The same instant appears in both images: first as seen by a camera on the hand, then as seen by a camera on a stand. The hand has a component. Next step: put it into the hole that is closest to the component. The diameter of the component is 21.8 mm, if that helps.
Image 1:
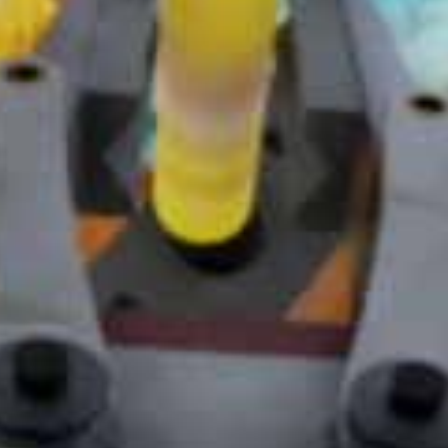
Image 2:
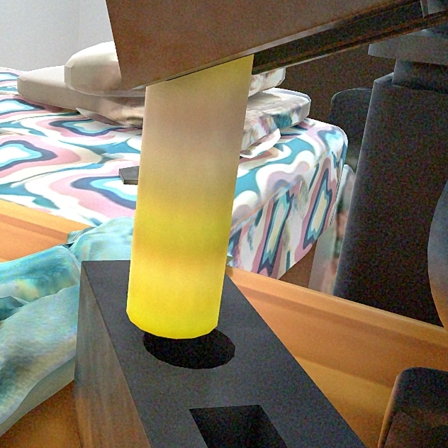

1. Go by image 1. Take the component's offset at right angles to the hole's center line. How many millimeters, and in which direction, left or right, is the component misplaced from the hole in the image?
4 mm, left
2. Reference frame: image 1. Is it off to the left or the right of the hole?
left
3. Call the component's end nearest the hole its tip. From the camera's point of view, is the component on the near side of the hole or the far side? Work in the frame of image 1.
The far side.
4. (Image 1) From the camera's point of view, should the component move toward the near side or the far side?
Toward the near side.
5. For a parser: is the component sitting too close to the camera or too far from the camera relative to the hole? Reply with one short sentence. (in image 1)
It is too far from the camera.
